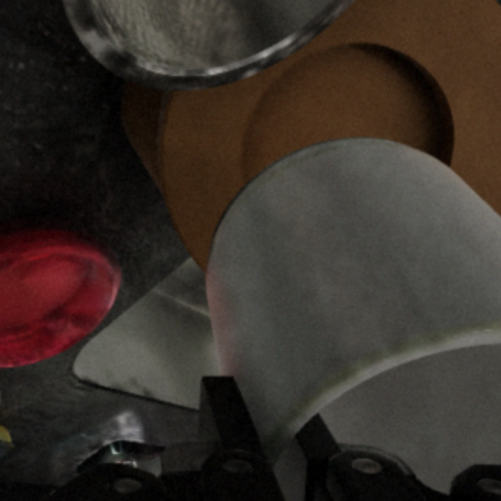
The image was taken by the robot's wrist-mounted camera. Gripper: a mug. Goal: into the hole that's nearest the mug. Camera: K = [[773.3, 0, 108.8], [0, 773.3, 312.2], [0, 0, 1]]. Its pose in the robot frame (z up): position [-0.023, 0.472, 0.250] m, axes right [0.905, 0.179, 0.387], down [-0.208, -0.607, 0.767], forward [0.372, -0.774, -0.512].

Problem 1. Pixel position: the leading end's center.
(334, 253)
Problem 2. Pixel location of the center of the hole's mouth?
(346, 153)
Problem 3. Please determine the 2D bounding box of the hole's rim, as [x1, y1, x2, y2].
[240, 43, 454, 252]
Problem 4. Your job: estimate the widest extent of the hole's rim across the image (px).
223 px
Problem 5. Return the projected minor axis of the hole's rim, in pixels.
199 px
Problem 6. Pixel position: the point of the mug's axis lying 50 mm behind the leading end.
(387, 364)
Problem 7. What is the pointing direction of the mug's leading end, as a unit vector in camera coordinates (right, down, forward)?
[-0.01, -0.58, 0.81]
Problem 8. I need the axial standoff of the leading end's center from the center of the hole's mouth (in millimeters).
82.9 mm
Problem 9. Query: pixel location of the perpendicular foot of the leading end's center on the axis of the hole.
(420, 213)
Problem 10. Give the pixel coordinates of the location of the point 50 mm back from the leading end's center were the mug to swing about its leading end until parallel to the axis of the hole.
(386, 324)
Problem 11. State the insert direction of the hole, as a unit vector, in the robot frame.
[0.45, -0.47, -0.76]
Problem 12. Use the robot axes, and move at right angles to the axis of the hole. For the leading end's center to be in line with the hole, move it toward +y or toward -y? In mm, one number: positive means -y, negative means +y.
-14.9
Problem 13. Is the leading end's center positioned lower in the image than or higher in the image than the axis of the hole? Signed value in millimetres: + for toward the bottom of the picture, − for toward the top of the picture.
12.2
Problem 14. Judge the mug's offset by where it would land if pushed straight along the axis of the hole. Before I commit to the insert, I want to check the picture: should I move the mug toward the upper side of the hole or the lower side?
Move it toward the upper side in the picture.
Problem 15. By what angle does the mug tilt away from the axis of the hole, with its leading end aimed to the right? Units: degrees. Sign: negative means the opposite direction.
-2
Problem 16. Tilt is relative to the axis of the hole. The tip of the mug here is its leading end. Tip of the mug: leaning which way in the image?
Left
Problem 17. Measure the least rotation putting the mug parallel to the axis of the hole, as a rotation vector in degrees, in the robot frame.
[-11, -5, -4]
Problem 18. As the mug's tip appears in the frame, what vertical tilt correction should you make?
Tip tilted down
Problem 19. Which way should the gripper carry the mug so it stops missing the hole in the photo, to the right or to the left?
It should carry it to the right.
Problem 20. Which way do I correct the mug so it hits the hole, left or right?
right
